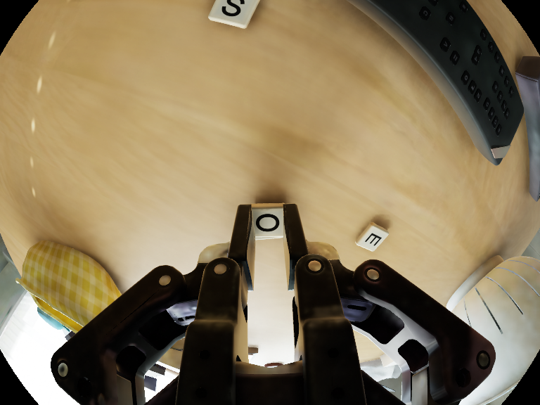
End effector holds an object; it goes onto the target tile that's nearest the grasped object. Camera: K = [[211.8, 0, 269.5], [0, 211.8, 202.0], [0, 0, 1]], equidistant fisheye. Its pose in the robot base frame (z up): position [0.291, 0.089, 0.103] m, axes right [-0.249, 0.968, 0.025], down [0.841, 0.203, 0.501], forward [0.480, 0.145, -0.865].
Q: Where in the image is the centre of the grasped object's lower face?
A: [267, 218]

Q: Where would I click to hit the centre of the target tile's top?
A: [267, 226]

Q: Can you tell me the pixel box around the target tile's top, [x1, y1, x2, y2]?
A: [248, 210, 285, 241]

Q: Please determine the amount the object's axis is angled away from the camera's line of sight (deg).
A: 33°

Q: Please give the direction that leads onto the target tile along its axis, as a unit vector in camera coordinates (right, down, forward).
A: [-0.02, -0.50, 0.87]

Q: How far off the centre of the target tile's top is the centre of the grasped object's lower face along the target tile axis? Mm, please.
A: 4.3 mm

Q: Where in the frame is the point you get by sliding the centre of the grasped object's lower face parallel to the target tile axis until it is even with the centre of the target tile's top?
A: [267, 213]

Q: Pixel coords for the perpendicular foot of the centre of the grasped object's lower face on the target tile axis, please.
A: [267, 231]

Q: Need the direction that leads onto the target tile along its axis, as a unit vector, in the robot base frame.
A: [0.00, 0.00, -1.00]

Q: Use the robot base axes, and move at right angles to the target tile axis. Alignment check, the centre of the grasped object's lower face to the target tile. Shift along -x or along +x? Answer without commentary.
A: +x

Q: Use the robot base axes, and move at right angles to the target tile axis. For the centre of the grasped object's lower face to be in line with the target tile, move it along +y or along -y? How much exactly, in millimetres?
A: +y, 2.2 mm

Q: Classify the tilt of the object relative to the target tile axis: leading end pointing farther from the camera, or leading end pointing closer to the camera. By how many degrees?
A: farther, 1°

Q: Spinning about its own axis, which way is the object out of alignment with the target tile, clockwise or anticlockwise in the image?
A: It's out clockwise.

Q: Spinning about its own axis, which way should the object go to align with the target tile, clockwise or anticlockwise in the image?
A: It should go anticlockwise.

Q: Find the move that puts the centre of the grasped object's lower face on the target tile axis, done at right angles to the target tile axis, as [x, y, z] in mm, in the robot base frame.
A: [8.2, 2.2, 0.0]

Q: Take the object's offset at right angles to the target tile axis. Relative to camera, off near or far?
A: Near

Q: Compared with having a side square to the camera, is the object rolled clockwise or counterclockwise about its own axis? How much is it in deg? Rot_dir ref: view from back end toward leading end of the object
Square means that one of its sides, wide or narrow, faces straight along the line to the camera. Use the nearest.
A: 0°

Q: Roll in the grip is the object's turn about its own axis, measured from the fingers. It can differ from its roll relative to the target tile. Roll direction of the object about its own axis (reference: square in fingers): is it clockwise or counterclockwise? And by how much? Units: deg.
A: clockwise, 1°
